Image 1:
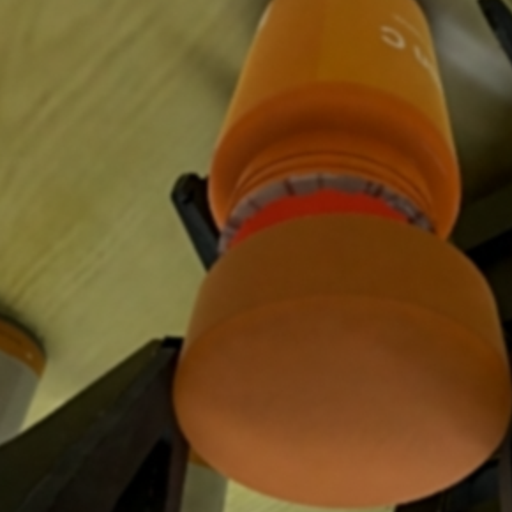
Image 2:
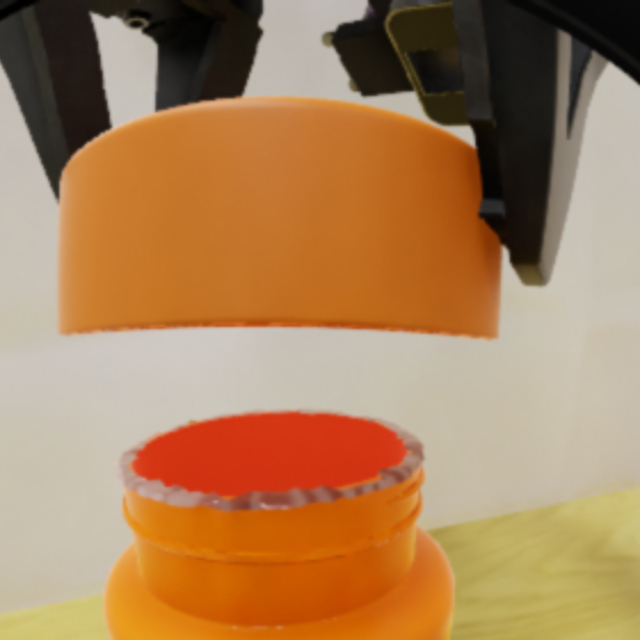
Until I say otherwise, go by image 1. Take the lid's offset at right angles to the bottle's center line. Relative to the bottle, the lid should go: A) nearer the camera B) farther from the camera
A
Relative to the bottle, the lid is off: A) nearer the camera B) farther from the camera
B
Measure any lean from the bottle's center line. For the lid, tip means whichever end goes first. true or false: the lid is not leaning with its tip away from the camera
false
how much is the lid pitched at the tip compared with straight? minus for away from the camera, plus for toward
-5°
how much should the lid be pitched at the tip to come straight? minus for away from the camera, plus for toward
+5°
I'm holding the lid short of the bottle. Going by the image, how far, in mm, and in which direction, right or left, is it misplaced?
3 mm, right
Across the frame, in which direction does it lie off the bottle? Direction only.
right
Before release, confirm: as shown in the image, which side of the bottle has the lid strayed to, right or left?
Right
